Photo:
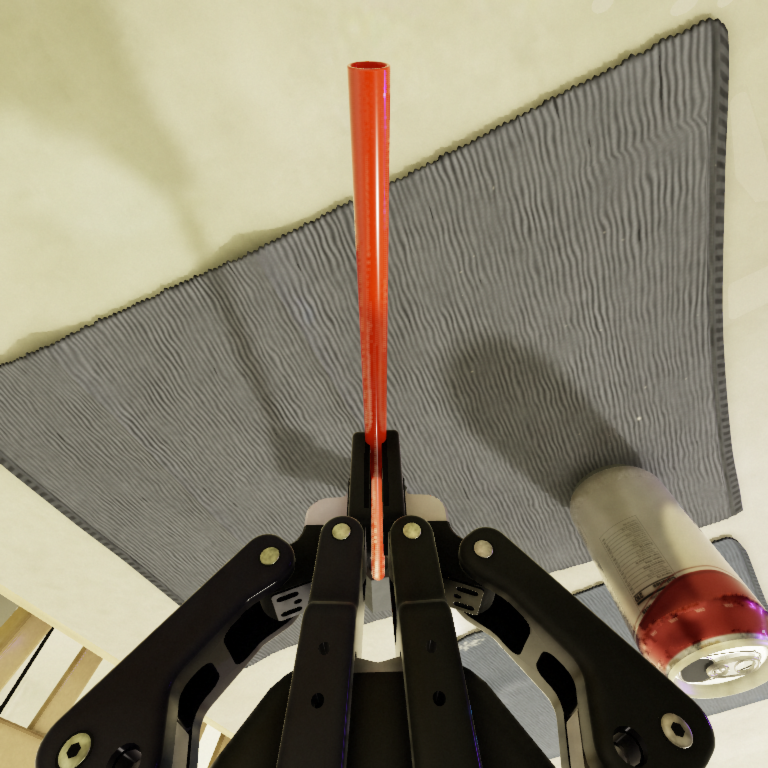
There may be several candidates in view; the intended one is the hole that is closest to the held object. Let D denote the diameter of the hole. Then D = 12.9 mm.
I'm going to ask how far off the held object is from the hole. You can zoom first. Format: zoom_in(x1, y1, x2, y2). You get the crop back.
zoom_in(330, 520, 430, 620)
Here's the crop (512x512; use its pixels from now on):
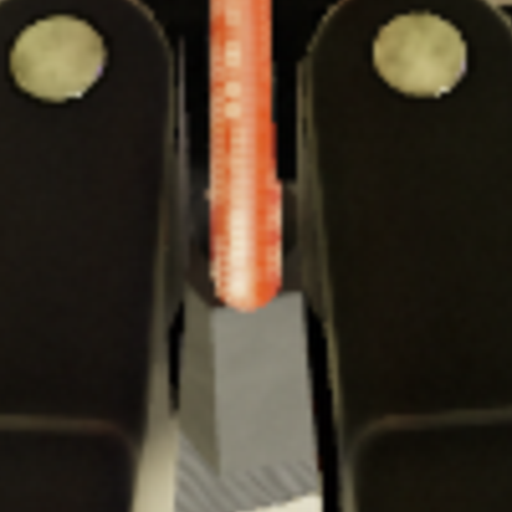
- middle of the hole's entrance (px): (246, 220)
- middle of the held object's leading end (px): (247, 274)
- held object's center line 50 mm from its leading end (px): (243, 70)
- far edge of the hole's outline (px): (244, 171)
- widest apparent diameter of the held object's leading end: 70 px
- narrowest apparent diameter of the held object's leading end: 67 px
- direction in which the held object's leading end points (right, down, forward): [0.00, 0.70, 0.72]
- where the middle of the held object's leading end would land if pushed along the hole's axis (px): (247, 294)
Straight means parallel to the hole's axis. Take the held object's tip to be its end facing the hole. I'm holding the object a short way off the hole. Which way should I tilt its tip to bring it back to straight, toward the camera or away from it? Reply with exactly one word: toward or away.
toward
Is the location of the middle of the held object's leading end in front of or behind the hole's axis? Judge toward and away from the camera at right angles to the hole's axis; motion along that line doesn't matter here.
in front
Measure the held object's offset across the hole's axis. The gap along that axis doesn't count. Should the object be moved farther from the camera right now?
Yes
